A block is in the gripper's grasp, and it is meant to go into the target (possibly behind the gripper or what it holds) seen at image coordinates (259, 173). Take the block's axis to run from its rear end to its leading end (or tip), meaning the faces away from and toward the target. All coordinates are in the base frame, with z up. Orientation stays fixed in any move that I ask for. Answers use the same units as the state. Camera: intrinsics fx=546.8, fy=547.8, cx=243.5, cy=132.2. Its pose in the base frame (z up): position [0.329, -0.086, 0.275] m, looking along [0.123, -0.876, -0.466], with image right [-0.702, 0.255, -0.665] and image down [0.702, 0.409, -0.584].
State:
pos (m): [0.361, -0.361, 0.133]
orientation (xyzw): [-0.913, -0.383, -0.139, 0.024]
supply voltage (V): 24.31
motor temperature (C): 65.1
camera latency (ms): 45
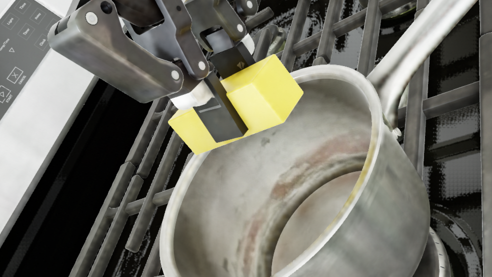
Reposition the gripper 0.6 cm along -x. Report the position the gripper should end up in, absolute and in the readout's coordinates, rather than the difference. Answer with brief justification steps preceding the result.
Now at [0.361, -0.361, 0.133]
Move by [-0.006, 0.000, 0.000]
x: 0.361 - 0.006 = 0.355
y: -0.361 + 0.000 = -0.361
z: 0.133 + 0.000 = 0.133
Answer: [0.355, -0.361, 0.133]
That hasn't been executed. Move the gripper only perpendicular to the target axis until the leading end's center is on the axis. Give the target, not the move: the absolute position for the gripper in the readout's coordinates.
[0.373, -0.336, 0.133]
